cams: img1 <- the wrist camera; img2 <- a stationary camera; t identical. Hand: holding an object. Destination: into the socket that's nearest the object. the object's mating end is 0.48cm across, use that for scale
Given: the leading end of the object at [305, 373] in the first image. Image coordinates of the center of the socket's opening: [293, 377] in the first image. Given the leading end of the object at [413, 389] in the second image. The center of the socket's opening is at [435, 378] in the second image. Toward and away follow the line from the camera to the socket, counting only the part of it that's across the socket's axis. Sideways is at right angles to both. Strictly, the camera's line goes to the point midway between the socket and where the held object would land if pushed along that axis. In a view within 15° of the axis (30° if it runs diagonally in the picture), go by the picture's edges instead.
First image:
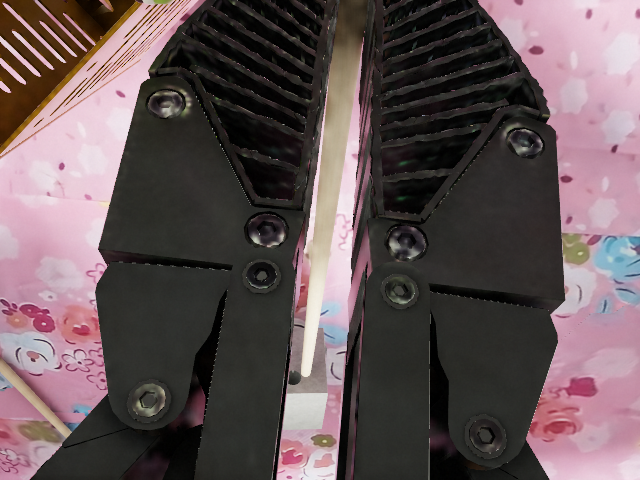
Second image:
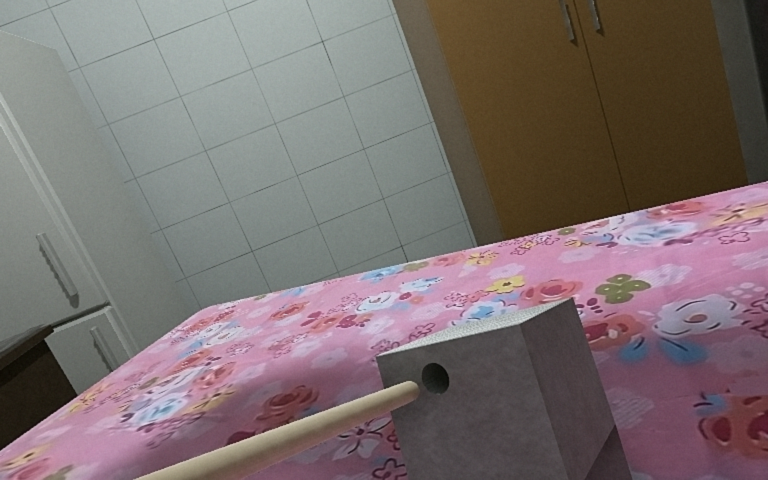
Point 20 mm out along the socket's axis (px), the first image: [294, 356]
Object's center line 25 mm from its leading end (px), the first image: [308, 349]
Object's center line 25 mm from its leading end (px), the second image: [344, 417]
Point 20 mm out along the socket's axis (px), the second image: [386, 405]
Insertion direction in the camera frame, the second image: [0.57, -0.03, 0.82]
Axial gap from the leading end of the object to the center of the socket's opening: 1.6 mm
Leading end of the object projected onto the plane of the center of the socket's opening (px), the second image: [416, 387]
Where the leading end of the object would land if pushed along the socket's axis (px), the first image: [305, 374]

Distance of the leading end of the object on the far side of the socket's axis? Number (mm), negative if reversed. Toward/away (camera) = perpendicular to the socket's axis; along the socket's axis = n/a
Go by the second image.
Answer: 5.9

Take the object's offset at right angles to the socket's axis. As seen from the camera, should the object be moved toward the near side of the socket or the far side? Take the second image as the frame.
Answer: near

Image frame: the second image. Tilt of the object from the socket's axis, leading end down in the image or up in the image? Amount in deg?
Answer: 3° down

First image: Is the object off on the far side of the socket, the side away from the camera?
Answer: Yes

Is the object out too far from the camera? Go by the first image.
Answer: Yes
